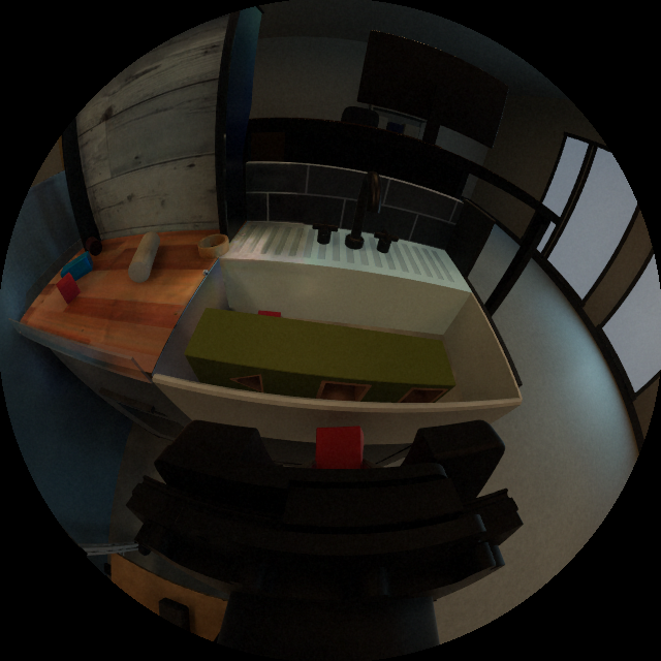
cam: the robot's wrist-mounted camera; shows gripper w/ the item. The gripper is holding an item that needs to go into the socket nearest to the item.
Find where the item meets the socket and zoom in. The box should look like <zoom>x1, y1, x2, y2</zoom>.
<zoom>260, 330, 420, 490</zoom>
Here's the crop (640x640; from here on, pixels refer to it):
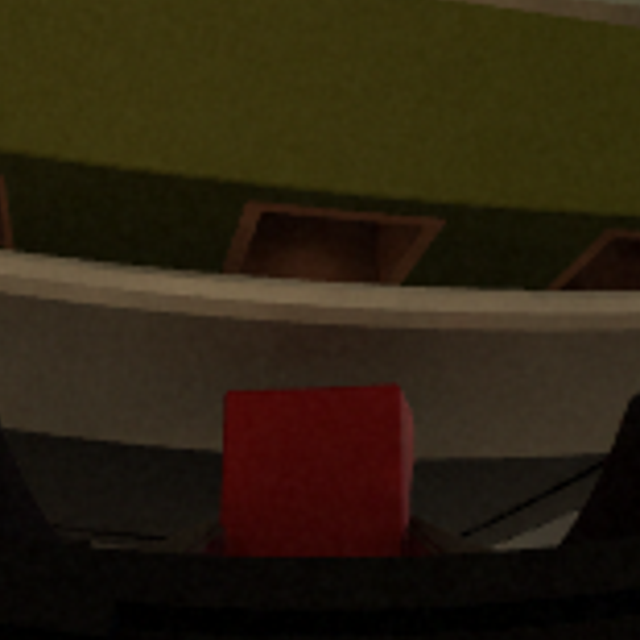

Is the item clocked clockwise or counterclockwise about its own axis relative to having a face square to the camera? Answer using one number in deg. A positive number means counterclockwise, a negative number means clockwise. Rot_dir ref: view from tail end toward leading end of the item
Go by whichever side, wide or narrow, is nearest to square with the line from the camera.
9

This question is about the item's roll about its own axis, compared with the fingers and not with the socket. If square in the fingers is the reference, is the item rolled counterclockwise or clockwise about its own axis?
counterclockwise

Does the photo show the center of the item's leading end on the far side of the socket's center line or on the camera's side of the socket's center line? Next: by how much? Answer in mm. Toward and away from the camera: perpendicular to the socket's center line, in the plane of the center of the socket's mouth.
camera's side, 6.8 mm

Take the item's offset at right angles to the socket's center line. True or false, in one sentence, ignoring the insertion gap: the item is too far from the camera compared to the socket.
False, it is not too far from the camera.

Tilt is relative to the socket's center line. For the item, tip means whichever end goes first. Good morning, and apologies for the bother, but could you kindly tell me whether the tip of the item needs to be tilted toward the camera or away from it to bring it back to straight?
Away

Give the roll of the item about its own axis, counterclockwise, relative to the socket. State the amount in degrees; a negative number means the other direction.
23

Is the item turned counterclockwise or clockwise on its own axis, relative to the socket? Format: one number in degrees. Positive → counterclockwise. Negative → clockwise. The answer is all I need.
23
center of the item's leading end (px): (324, 403)
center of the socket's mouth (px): (326, 254)
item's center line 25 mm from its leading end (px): (324, 543)
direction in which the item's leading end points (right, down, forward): [0.02, -0.80, 0.60]

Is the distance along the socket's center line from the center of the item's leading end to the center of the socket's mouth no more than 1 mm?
no
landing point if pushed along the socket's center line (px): (323, 239)
